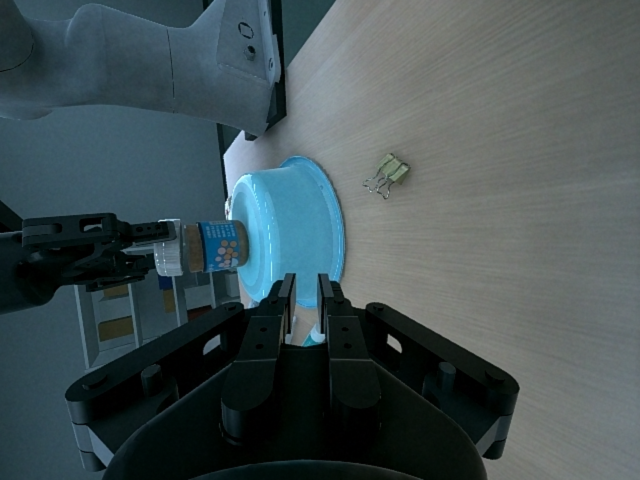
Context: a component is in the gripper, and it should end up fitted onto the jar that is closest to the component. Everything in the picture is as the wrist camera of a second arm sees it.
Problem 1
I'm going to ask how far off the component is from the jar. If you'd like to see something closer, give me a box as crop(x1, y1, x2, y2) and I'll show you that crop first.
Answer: crop(120, 200, 220, 300)
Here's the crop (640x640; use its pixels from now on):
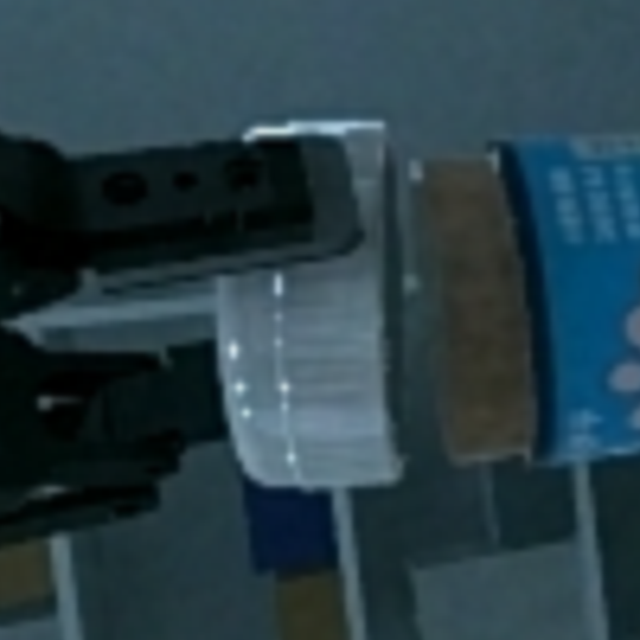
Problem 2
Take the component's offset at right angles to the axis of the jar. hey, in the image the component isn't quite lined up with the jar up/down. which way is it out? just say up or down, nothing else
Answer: up
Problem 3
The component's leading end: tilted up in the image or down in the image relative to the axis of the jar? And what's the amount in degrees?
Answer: Down, 4°
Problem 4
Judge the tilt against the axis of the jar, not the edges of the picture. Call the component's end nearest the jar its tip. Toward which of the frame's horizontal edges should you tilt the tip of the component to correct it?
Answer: Toward the top edge
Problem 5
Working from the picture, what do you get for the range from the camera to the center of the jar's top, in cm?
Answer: 34.7 cm
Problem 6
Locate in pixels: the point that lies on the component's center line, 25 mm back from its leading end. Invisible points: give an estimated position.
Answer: (241, 308)
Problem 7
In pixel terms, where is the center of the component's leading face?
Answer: (394, 302)
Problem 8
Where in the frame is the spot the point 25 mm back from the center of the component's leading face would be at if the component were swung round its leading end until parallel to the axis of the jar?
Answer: (240, 318)
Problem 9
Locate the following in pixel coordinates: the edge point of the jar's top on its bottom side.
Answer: (451, 465)
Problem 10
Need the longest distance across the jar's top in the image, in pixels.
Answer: 309 px
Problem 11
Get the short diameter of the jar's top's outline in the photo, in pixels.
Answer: 23 px
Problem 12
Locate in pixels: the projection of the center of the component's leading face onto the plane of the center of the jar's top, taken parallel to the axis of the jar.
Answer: (432, 298)
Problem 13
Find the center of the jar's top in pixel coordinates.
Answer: (432, 312)
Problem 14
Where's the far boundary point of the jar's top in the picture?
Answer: (421, 313)
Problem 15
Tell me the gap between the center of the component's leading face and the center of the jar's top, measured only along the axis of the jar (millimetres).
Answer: 6.5 mm
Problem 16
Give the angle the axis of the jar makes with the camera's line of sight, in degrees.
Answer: 86°
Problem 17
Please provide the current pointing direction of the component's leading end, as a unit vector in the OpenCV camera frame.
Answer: [0.89, -0.03, 0.46]
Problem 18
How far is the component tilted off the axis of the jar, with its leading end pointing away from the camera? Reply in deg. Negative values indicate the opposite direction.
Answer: -6
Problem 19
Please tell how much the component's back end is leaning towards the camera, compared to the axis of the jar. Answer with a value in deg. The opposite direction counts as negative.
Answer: -6
